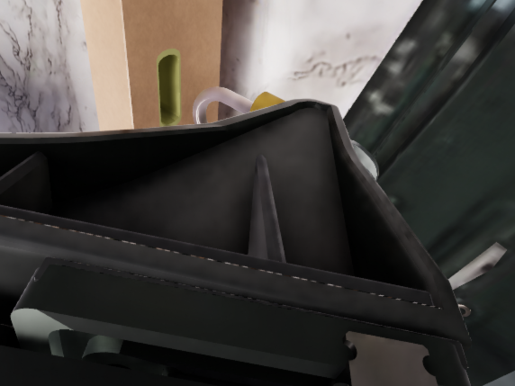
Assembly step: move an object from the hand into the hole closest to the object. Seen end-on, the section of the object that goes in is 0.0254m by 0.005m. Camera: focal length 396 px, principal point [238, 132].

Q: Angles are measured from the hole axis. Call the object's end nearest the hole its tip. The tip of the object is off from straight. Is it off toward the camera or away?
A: toward
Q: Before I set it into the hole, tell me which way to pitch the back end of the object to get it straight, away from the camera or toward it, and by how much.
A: Toward the camera by 14.8°
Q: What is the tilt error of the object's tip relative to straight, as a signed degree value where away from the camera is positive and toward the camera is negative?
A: -14.8°
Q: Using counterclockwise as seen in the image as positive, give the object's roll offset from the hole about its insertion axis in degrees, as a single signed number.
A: -2.4
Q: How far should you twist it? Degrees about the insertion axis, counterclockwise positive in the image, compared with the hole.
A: +2.4
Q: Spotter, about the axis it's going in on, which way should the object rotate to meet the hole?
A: Counterclockwise
